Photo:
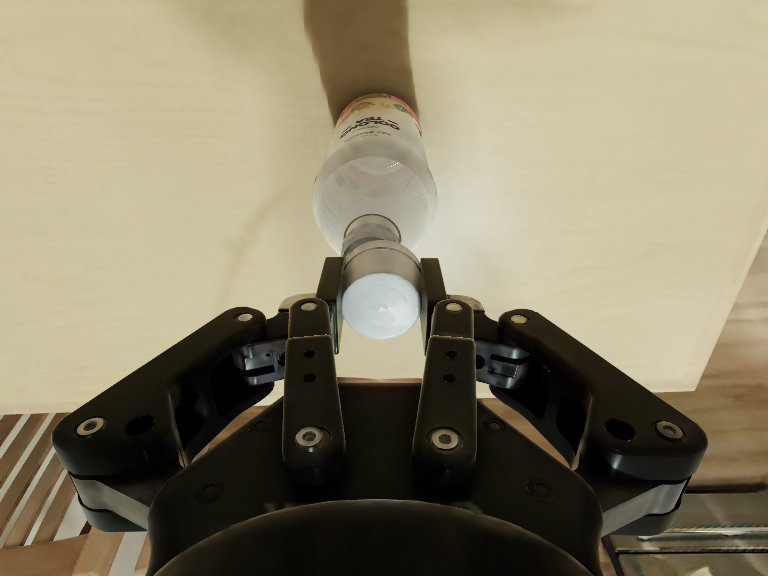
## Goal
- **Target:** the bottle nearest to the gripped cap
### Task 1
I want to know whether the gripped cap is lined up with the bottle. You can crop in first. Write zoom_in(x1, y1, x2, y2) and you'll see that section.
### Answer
zoom_in(330, 190, 470, 330)
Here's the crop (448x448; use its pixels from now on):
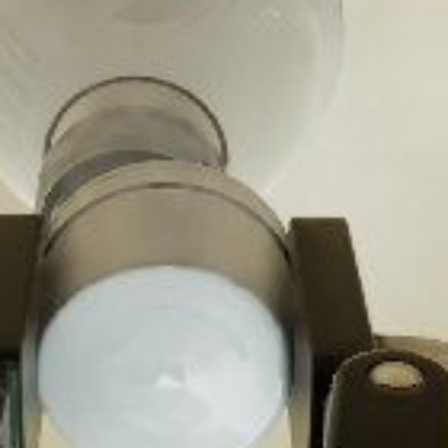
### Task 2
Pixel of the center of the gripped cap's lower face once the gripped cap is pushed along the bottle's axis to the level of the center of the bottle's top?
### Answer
(167, 230)
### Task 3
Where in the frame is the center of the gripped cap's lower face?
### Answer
(166, 277)
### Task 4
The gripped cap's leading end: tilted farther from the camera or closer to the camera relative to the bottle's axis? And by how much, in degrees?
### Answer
farther, 2.7°
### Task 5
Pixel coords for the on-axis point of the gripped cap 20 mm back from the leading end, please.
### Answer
(164, 363)
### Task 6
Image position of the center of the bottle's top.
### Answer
(131, 234)
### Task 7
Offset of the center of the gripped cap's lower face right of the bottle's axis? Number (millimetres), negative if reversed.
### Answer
4.7
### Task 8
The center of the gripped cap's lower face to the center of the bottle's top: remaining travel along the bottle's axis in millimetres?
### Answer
11.9 mm
